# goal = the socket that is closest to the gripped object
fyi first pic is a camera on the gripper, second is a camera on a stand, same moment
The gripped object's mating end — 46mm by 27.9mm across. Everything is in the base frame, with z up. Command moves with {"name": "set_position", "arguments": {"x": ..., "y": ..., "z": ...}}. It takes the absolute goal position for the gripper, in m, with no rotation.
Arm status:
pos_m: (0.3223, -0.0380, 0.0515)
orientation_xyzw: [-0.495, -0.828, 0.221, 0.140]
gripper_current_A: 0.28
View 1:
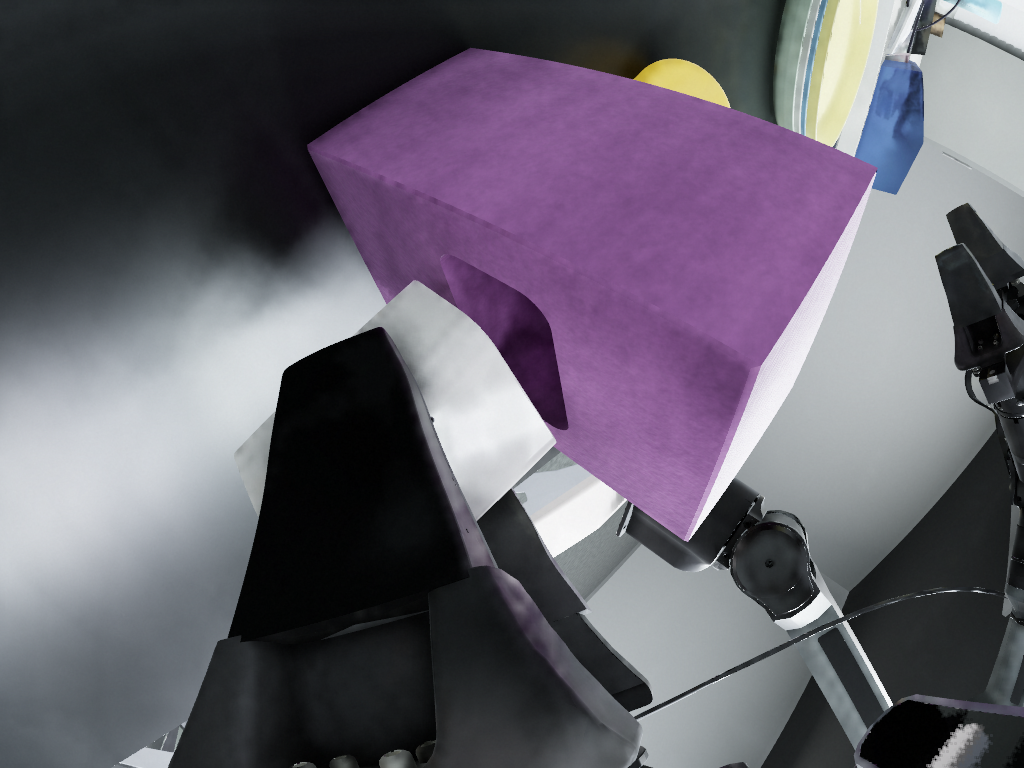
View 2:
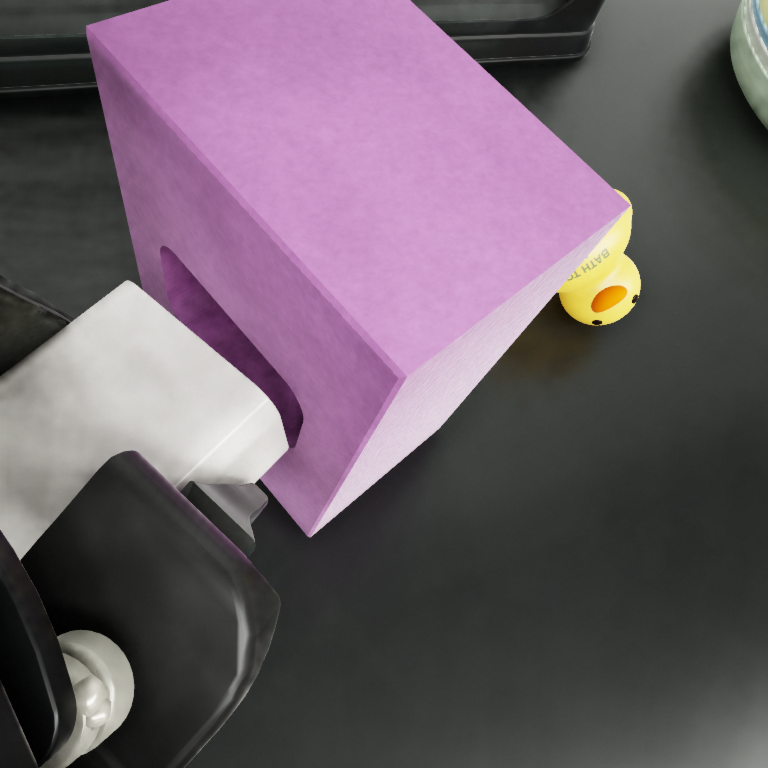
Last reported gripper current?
0.28 A
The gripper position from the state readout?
(0.3223, -0.0380, 0.0515)
